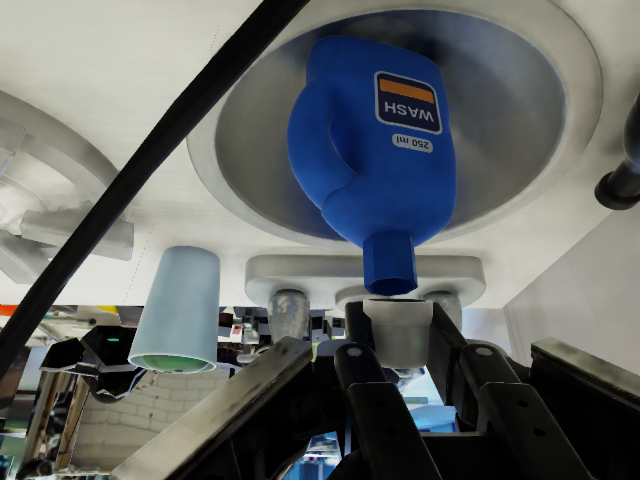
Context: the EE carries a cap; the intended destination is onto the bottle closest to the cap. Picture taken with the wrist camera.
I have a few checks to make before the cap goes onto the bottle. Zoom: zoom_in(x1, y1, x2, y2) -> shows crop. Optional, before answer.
zoom_in(350, 260, 480, 390)
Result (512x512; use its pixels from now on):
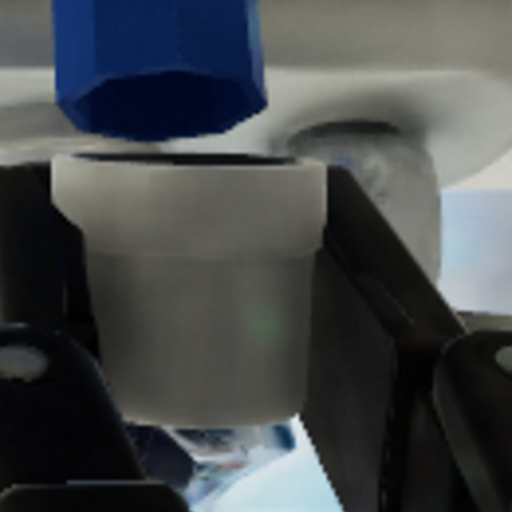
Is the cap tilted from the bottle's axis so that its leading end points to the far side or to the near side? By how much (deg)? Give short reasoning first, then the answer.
If it were straight, the cap would be seen about 70° from end-on
It's seen about 93° from end-on
Its back end leans 93 - 70 = 23° to the far side, so its leading end points to the near side
Final answer: 23° to the near side
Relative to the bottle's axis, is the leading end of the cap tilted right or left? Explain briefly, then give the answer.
Leading end at (186, 158)
20 mm back along its center line: (187, 374)
If it were straight, that would be at (204, 371)
The difference has a component of 17.2 px left
At about 11.16 px/mm, that's 17.2 / 11.16 = 1.5 mm
Its back end leans asin(1.5 / 20) = 4° that way, so its leading end points right
Final answer: Right
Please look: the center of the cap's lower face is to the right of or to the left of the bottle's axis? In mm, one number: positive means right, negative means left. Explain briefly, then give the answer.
Leading end at (186, 158), bottle at (161, 106)
Gap along the axis ≈ 5.3 mm
Pushed straight on, it lands at (182, 106)
Its miss has a component of 20.8 px right
Scale that way ≈ 10.58 px/mm
Offset = 20.8 / 10.58 = 2.0 mm
Final answer: 2.0
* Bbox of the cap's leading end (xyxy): [52, 150, 326, 167]
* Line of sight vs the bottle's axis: 68°
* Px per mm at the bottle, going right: 10.6
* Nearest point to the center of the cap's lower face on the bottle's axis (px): (165, 158)
